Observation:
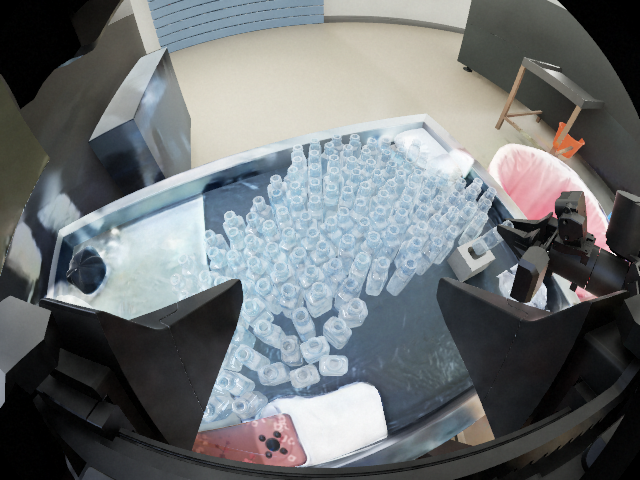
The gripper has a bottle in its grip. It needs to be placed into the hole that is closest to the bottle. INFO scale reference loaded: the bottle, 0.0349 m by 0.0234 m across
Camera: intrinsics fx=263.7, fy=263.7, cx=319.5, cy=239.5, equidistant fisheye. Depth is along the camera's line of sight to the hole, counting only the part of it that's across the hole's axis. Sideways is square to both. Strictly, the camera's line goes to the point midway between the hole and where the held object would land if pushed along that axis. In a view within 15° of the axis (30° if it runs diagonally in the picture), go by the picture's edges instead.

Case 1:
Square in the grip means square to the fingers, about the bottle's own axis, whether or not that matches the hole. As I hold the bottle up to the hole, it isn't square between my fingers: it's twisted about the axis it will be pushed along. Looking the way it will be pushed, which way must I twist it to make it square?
Counterclockwise
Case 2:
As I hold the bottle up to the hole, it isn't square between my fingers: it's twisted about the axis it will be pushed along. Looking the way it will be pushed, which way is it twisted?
Clockwise
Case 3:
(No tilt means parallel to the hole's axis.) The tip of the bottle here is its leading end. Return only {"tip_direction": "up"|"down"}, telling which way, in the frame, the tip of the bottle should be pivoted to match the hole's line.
{"tip_direction": "down"}
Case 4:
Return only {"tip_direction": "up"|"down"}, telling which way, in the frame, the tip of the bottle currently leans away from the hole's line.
{"tip_direction": "up"}
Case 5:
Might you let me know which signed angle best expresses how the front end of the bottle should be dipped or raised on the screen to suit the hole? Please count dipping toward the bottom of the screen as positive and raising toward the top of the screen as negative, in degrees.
+9°
